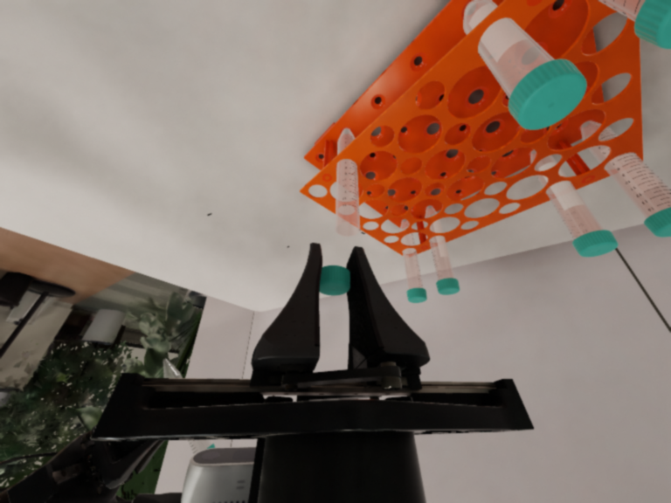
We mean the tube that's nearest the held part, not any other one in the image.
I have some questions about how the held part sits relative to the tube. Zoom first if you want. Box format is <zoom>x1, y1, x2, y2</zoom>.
<zoom>270, 190, 370, 290</zoom>
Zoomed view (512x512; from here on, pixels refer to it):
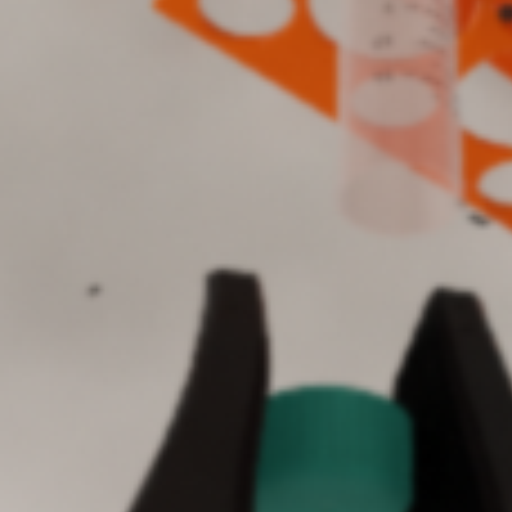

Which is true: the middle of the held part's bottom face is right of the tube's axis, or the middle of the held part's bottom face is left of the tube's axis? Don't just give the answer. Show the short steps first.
Leading end at (326, 429), tube at (398, 200)
Gap along the axis ≈ 29.6 mm
Pushed straight on, it lands at (333, 232)
Its miss has a component of 64.4 px left
Scale that way ≈ 7.55 px/mm
Offset = 64.4 / 7.55 = 8.5 mm
Final answer: left

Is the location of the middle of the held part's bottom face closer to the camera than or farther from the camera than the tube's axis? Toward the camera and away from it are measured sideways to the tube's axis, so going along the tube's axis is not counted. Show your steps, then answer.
Leading end at (326, 429), tube at (398, 200)
Gap along the axis ≈ 29.6 mm
Pushed straight on, it lands at (333, 232)
Its miss has a component of 32.6 px farther from the camera
Scale that way ≈ 4.47 px/mm
Offset = 32.6 / 4.47 = 7.3 mm
Final answer: farther
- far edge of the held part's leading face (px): (327, 470)
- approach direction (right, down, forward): [0.03, -0.85, 0.52]
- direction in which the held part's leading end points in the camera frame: [0.00, -0.82, 0.57]
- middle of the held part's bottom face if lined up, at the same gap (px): (398, 403)
